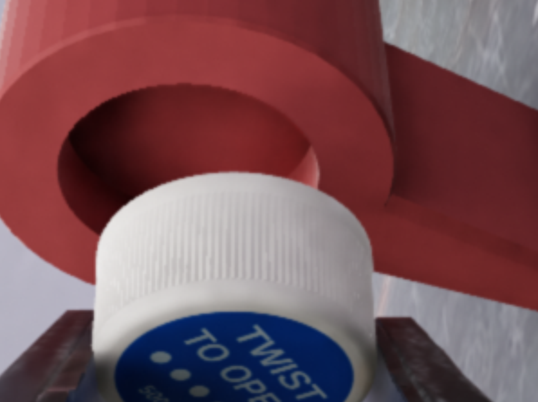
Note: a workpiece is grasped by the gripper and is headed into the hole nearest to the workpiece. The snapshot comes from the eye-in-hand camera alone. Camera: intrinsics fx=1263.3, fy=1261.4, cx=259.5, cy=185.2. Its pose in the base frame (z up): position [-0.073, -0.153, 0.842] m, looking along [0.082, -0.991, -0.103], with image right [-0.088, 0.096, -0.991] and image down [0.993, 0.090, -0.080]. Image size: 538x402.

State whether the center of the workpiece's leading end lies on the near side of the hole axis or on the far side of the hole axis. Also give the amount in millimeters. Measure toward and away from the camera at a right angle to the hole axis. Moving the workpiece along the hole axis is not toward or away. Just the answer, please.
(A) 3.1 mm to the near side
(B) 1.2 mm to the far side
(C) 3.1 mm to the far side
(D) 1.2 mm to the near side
A

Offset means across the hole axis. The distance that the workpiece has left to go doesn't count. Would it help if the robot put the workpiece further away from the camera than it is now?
Yes

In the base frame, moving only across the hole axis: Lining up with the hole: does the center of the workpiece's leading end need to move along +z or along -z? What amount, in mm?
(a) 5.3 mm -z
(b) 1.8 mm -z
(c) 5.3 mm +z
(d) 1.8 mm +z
c

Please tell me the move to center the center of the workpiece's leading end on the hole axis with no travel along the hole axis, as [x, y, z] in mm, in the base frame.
[2.6, -2.4, 5.3]

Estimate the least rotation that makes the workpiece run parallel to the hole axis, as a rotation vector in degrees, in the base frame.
[0, 0, 1]
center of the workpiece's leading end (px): (234, 262)
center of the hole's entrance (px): (188, 179)
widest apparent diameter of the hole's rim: 261 px
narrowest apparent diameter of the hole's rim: 176 px
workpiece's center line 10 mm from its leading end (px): (234, 336)
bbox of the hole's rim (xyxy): [57, 84, 318, 260]
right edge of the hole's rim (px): (318, 181)
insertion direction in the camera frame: [-0.01, -0.74, 0.67]
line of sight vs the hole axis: 47 deg
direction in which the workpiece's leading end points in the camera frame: [-0.01, -0.75, 0.66]
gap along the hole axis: 15.4 mm
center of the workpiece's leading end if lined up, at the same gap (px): (184, 278)
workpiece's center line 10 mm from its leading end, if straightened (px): (234, 335)
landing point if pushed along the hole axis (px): (235, 162)
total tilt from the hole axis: 1 deg
